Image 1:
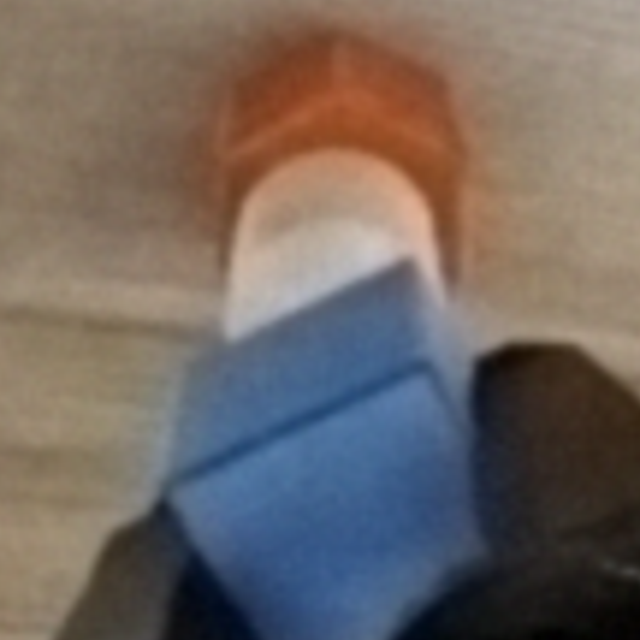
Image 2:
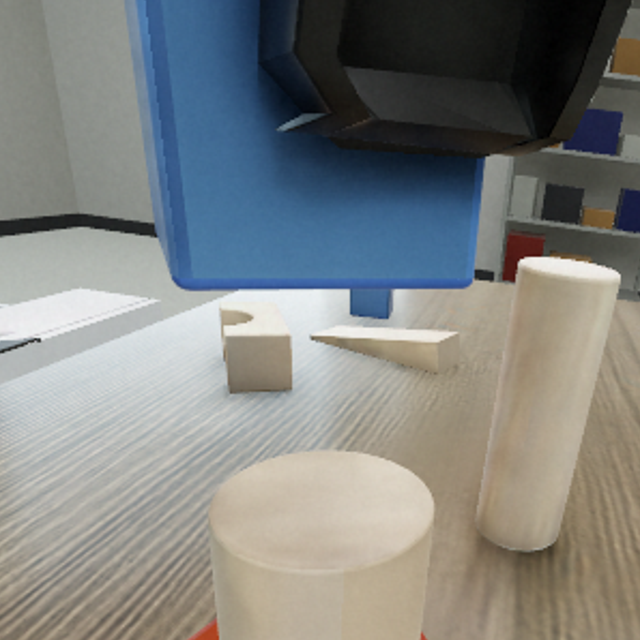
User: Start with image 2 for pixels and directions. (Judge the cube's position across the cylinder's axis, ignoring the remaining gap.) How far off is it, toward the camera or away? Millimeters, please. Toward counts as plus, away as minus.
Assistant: -2.1 mm
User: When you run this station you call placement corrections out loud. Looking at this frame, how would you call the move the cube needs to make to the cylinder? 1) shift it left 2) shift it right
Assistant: 2
